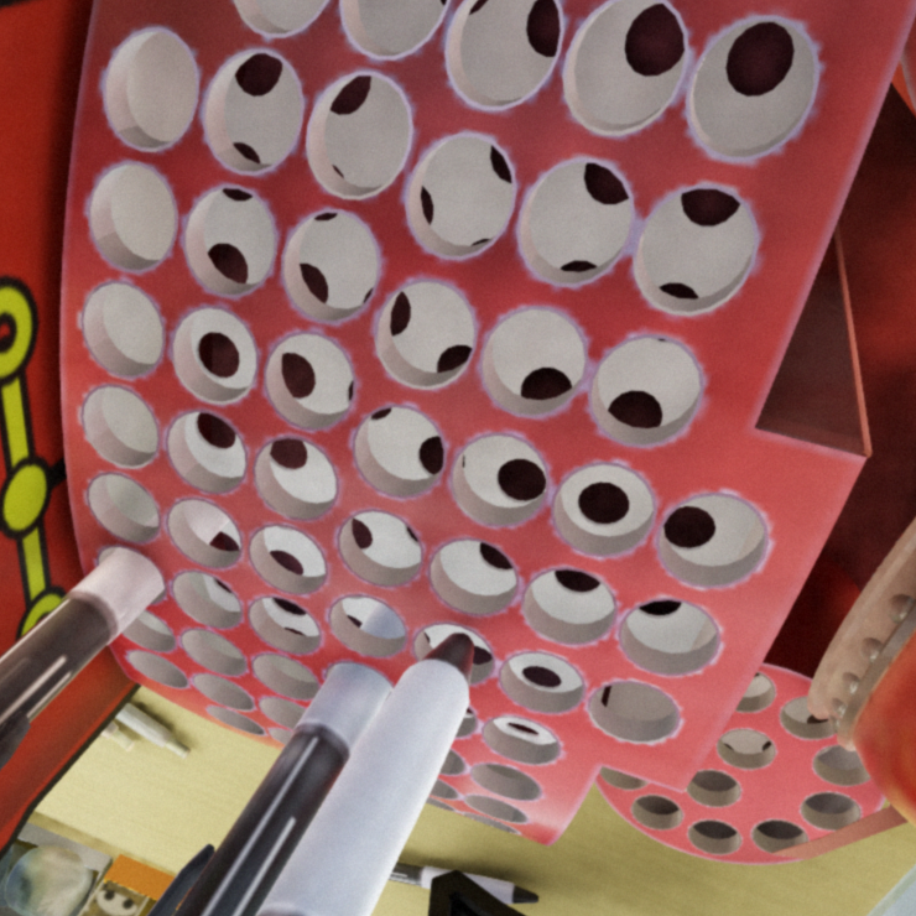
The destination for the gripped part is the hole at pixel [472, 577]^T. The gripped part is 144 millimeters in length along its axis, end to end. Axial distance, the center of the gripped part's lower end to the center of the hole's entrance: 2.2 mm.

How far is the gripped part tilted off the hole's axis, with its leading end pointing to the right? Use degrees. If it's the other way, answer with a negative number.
3
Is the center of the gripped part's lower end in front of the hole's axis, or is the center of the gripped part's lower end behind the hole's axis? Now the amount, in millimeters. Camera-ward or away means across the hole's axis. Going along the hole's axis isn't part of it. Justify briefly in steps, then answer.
Leading end at (463, 639), hole at (472, 577)
Gap along the axis ≈ 2.2 mm
Pushed straight in, it lands at (466, 630)
Its miss has a component of 51.1 px away from the viewer
Scale that way ≈ 5.17 px/mm
Offset = 51.1 / 5.17 = 9.9 mm
Final answer: Behind, 9.9 mm
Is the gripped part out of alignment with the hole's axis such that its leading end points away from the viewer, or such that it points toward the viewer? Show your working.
If it were straight, the gripped part would be seen about 41° from end-on
It's seen about 39° from end-on
Its back end leans 41 - 39 = 2° toward the viewer, so its leading end points away from the viewer
Final answer: Away
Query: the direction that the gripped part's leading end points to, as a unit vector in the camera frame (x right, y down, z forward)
[0.38, -0.50, 0.78]
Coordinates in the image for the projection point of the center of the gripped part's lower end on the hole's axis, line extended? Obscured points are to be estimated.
(468, 585)
